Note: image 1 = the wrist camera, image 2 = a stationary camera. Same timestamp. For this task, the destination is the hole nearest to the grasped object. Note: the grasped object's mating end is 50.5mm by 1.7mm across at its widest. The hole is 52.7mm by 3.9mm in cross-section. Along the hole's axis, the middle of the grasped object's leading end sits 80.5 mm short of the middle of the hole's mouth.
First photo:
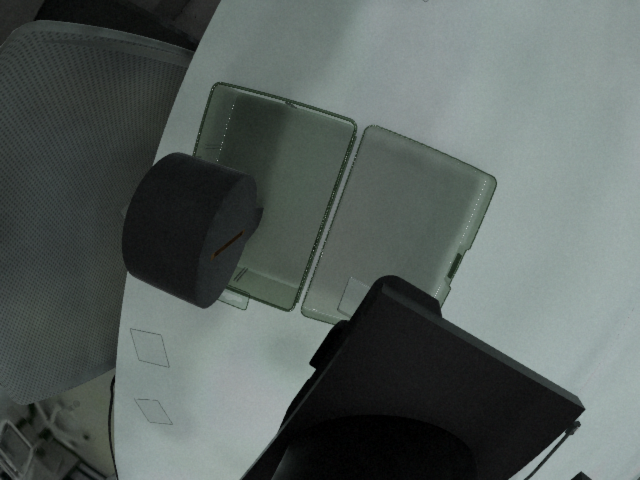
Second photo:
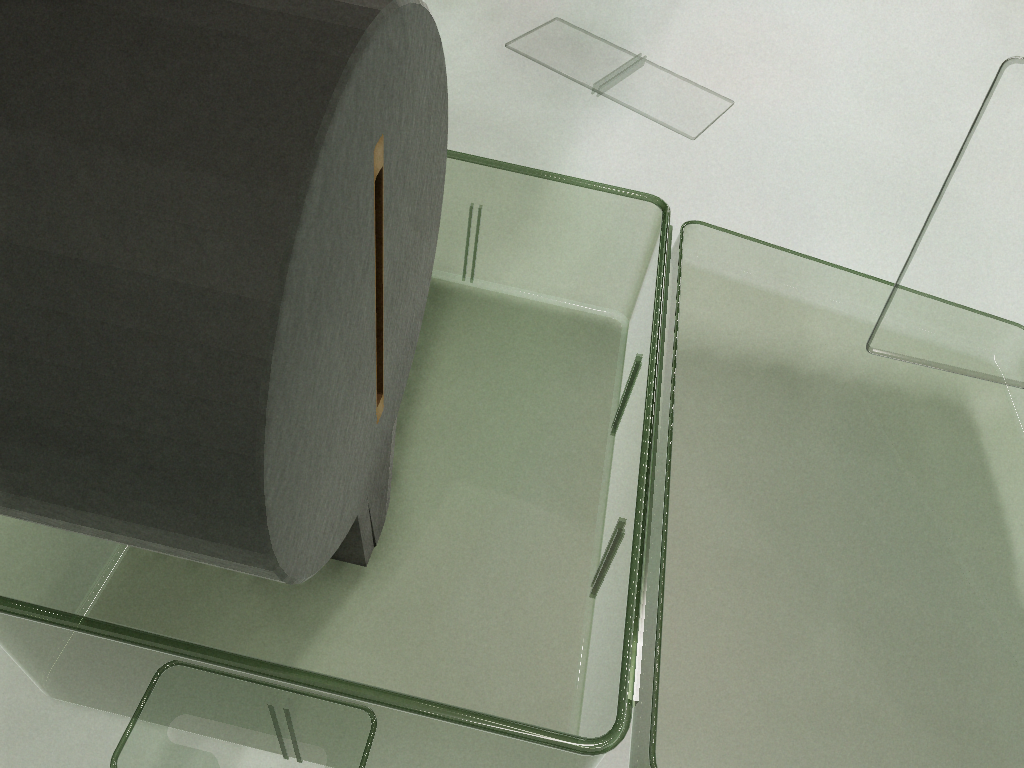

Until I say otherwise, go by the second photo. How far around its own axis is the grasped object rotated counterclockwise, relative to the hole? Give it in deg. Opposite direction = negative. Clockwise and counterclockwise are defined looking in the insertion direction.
-1

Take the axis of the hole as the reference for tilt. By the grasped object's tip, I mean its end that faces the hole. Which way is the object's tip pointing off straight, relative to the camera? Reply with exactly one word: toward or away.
away

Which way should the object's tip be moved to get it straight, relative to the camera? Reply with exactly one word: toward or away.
toward

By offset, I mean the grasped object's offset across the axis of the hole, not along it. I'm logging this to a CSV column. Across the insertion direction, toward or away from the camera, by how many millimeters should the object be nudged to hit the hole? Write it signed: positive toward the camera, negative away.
-11.0

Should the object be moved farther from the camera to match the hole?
Yes

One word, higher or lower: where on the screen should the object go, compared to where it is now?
lower

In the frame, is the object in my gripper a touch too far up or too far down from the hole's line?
up
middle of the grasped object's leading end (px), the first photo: (344, 290)
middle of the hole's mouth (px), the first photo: (229, 242)
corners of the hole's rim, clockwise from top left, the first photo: (214, 252), (243, 230), (241, 235), (213, 258)
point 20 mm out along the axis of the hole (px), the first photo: (256, 252)
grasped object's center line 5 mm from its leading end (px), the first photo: (351, 295)
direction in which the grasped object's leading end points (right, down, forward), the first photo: [-0.87, -0.49, 0.07]
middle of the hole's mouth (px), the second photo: (379, 303)
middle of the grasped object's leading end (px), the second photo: (923, 226)
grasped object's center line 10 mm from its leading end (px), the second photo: (996, 240)
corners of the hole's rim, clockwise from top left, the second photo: (382, 166), (382, 394), (377, 408), (374, 180)
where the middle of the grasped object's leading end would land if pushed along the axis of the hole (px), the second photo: (398, 112)
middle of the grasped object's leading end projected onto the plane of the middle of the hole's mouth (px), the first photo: (214, 243)

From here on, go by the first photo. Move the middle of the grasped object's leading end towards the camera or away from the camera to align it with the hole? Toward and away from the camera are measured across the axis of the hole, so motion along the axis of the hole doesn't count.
away

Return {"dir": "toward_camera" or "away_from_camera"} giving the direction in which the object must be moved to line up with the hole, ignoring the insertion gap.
{"dir": "away_from_camera"}
